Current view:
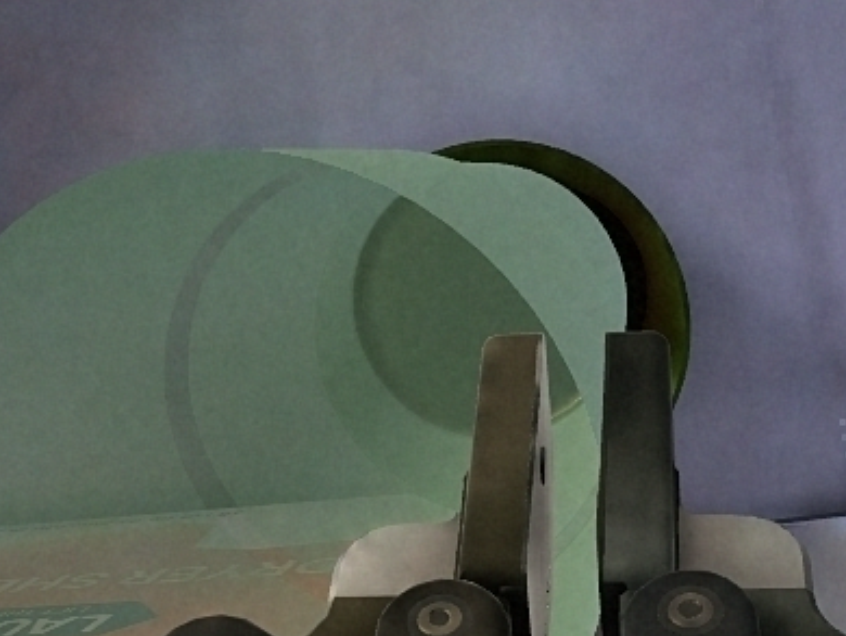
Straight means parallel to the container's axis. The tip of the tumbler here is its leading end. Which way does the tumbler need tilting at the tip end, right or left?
Left
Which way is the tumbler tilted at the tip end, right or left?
Right
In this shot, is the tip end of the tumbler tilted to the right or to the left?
It's tilted to the right.
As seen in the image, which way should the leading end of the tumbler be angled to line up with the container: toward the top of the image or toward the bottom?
bottom
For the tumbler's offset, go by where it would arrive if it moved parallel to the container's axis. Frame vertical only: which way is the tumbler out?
Toward the top
